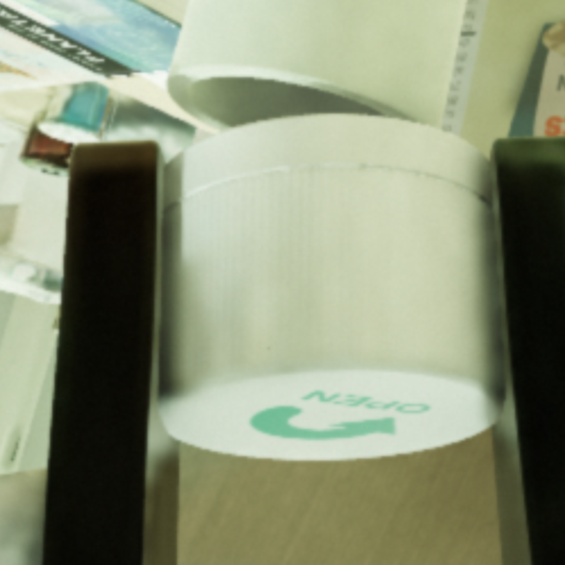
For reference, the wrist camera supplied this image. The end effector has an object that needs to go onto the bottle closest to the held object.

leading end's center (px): x=327, y=188
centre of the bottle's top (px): x=300, y=121
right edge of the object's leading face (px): x=493, y=192
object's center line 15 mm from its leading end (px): x=330, y=352
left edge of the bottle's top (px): x=163, y=89
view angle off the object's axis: 66 degrees
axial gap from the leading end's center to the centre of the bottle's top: 5 mm
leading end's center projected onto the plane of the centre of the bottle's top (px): x=339, y=136
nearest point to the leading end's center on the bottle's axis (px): x=287, y=174

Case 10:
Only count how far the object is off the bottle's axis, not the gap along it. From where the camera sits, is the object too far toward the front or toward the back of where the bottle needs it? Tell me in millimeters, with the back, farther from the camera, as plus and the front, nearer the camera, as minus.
+2 mm

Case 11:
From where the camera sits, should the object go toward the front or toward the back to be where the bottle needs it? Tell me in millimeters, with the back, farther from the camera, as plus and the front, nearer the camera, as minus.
-2 mm

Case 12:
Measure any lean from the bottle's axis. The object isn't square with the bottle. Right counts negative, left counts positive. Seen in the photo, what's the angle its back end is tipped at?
-13°

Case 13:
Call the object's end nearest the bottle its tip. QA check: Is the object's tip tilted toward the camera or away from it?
The tip is tilted 11° away from the camera.

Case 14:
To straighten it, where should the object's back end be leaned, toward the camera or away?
It should be leaned away from the camera.
